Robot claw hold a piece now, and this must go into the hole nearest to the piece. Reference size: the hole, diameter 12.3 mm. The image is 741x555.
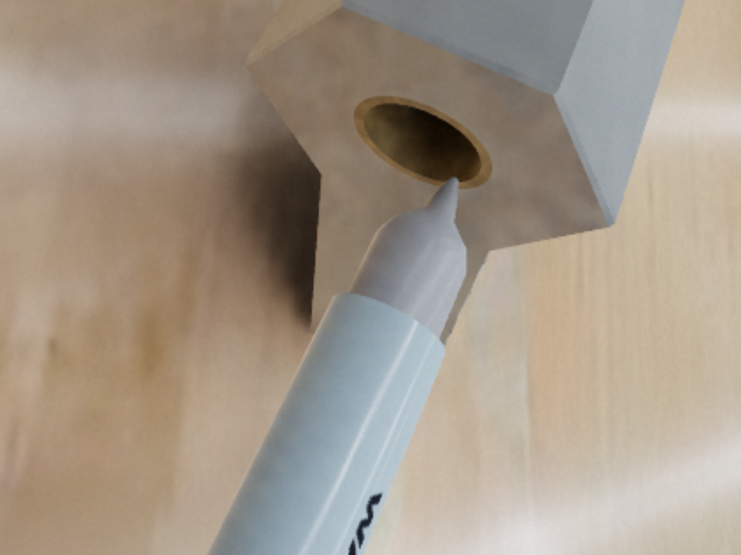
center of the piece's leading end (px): (454,179)
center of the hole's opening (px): (421,144)
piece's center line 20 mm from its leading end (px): (360,385)
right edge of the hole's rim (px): (479,172)
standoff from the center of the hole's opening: 3 mm
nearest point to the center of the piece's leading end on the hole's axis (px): (409,169)
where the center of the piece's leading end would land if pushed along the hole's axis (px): (466,153)
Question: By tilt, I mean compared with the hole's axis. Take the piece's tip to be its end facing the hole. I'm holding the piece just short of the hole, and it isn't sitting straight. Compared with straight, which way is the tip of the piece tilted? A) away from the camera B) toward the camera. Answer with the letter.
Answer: B
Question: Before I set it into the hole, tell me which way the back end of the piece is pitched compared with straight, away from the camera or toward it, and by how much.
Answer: Away from the camera by 2°
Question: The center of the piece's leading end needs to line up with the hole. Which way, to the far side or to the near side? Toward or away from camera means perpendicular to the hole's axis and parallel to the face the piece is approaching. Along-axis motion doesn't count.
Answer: far side
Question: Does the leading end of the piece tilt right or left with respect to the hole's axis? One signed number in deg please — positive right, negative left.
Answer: 0
